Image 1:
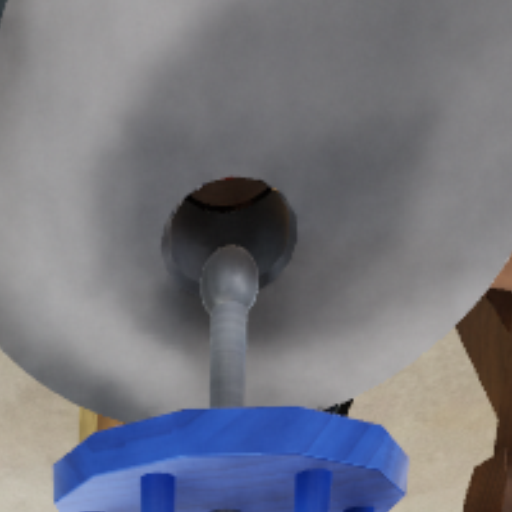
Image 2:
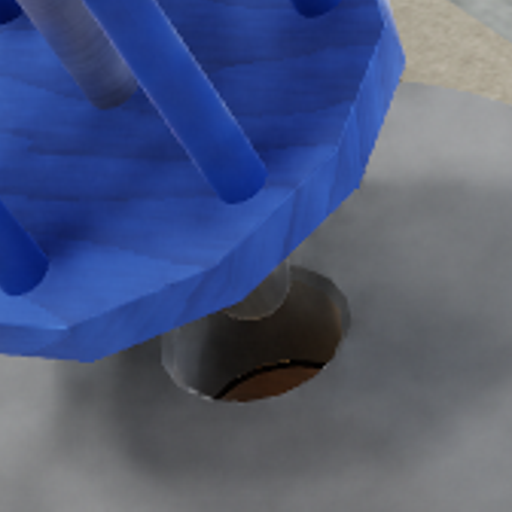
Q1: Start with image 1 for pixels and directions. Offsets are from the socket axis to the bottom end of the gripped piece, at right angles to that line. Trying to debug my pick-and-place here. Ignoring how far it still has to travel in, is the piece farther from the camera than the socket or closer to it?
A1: Closer
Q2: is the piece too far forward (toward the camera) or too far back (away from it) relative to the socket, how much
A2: too far forward, 1.9 mm
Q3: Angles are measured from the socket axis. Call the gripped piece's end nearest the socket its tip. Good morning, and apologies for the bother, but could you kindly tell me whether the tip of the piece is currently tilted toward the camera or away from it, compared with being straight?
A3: Toward
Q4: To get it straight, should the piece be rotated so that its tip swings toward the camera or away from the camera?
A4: Away from the camera
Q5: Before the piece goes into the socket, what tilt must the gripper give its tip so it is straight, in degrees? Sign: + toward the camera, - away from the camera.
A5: -15°
